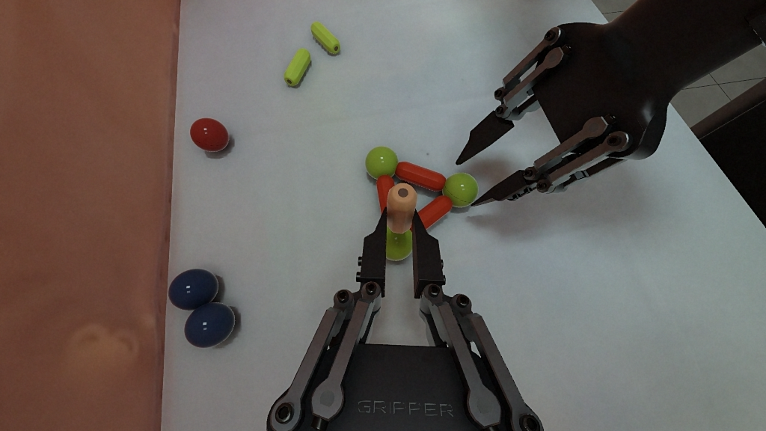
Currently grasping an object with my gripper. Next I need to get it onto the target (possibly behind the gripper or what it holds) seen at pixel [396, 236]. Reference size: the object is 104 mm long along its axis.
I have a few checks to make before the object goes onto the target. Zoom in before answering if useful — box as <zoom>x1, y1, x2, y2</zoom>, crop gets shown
<zoom>340, 190, 440, 290</zoom>
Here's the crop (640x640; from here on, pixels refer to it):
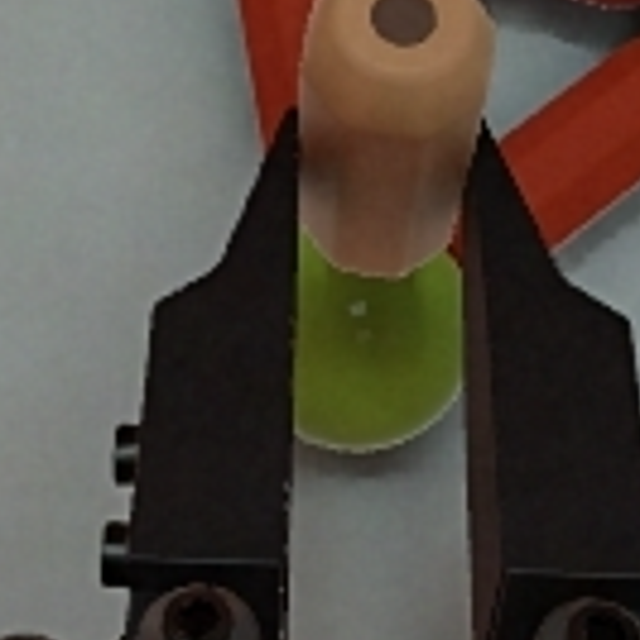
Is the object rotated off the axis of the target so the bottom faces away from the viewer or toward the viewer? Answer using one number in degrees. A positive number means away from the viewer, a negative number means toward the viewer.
-3.6
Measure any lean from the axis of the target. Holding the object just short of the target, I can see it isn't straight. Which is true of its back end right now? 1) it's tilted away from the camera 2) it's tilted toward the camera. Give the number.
1
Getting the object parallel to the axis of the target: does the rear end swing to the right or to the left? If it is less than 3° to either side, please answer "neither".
neither
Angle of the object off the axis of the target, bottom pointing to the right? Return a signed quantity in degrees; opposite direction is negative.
+2.2
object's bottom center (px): [365, 296]
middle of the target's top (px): [363, 298]
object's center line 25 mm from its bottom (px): [374, 227]
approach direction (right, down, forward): [-0.01, 0.34, 0.94]
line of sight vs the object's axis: 19.2°
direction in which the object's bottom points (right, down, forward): [0.01, 0.40, 0.92]
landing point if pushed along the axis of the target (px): [364, 300]
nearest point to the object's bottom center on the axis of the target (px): [364, 294]
